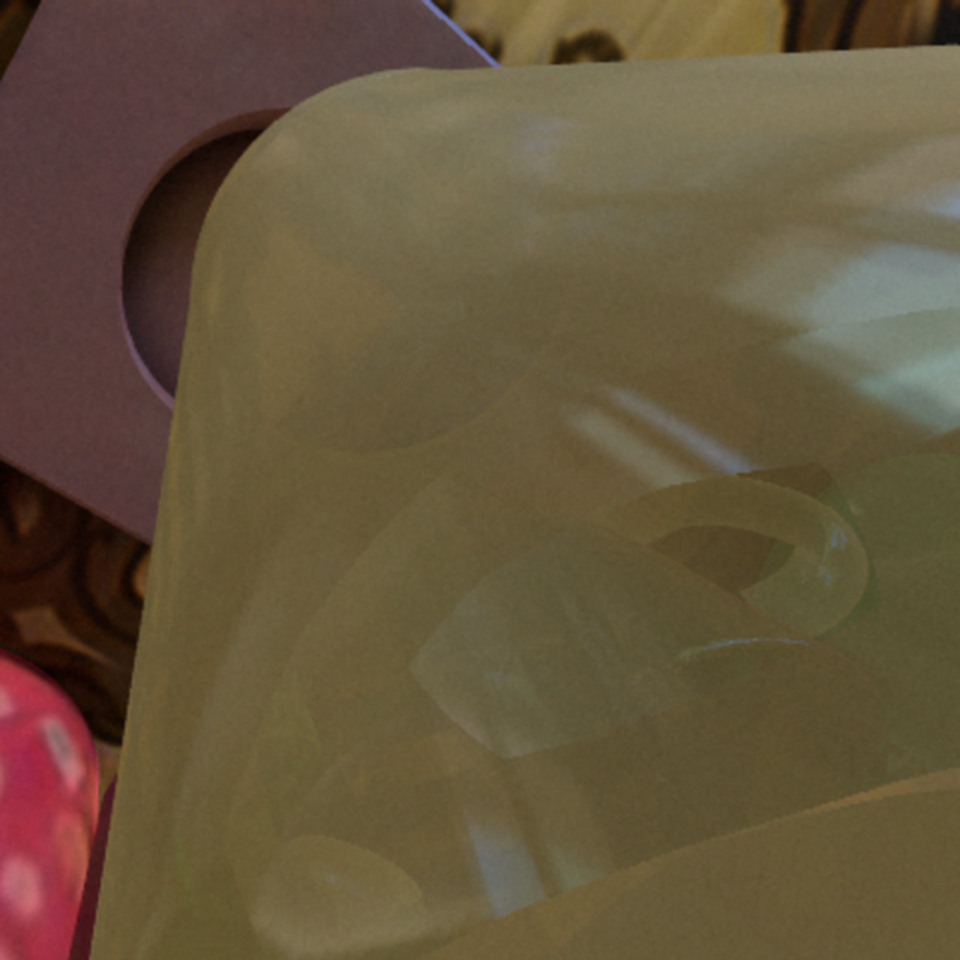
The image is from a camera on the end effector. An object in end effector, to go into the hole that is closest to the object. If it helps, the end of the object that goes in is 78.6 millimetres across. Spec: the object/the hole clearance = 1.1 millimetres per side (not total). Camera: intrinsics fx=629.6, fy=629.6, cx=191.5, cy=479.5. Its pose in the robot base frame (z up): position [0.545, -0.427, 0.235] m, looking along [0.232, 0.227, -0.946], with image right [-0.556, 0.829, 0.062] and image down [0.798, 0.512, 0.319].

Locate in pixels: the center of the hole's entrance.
(280, 291)
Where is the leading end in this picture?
(380, 294)
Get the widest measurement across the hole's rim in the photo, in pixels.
342
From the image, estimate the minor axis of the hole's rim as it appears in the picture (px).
318
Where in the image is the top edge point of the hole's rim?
(288, 108)
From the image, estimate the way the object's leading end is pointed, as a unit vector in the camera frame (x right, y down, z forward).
[0.06, -0.51, 0.86]
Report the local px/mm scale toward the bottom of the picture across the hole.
4.2
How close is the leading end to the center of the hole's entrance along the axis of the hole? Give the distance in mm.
Unclear from nearly end-on: about 18 to 35 mm. A look from the side would settle it.
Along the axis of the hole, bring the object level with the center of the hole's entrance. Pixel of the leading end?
(340, 290)
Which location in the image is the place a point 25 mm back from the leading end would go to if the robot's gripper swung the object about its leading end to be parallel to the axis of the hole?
(431, 300)
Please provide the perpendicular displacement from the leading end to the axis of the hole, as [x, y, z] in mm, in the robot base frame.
[8.8, -12.5, 0.0]
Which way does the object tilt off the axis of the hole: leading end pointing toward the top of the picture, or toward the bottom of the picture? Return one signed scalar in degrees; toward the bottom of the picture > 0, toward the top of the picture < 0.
-12
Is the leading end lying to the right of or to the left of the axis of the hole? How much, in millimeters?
15.3 mm right
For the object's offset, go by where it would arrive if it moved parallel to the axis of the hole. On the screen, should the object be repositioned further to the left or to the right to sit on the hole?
It should be repositioned further to the left.
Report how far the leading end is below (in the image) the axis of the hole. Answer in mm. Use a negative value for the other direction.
-0.4
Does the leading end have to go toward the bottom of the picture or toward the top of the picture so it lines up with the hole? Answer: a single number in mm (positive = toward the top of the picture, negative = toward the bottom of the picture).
-0.4
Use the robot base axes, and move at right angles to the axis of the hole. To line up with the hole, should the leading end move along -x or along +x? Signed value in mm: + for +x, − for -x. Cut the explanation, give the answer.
8.8
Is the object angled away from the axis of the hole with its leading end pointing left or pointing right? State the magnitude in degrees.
7 degrees right
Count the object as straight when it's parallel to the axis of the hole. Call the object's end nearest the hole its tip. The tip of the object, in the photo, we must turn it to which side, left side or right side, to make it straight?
left
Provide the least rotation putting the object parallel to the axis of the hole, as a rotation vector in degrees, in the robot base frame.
[1, -14, 0]
